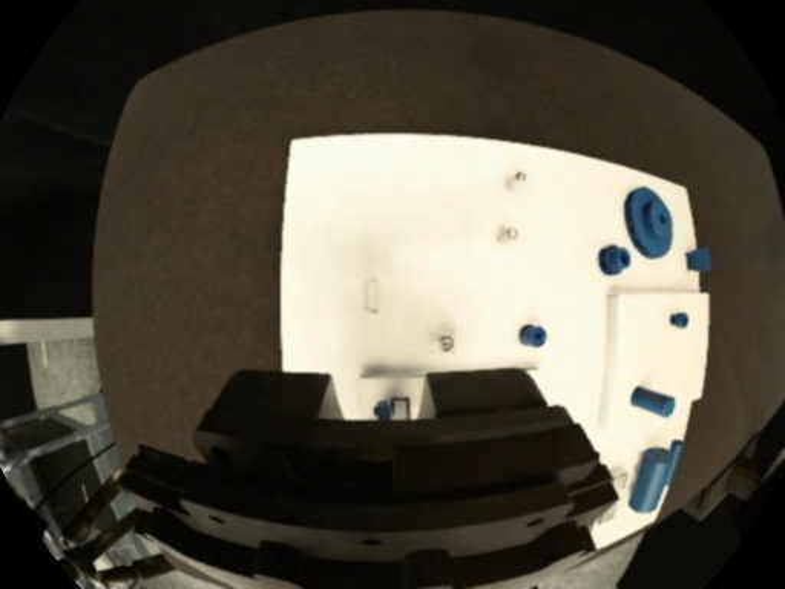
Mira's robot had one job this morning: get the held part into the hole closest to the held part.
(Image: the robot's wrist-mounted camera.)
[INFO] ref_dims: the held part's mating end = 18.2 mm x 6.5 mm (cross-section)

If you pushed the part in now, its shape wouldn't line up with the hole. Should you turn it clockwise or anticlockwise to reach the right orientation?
Turn it clockwise.
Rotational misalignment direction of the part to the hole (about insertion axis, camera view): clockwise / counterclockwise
counterclockwise
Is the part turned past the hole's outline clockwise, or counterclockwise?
counterclockwise
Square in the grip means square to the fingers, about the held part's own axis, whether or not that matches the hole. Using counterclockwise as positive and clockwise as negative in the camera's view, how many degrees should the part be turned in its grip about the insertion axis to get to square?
-9°
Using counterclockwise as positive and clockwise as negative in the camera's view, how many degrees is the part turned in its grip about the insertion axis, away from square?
+9°
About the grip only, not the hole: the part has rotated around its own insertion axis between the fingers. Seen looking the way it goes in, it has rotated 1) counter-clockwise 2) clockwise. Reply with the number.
1
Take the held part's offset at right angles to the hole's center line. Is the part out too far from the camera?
No
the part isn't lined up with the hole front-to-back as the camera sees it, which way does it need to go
back, away from the camera
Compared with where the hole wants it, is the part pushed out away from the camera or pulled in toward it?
Pulled in
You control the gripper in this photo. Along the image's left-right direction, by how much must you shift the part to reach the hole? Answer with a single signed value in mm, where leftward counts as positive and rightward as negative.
-9.3 mm
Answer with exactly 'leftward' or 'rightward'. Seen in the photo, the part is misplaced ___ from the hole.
leftward
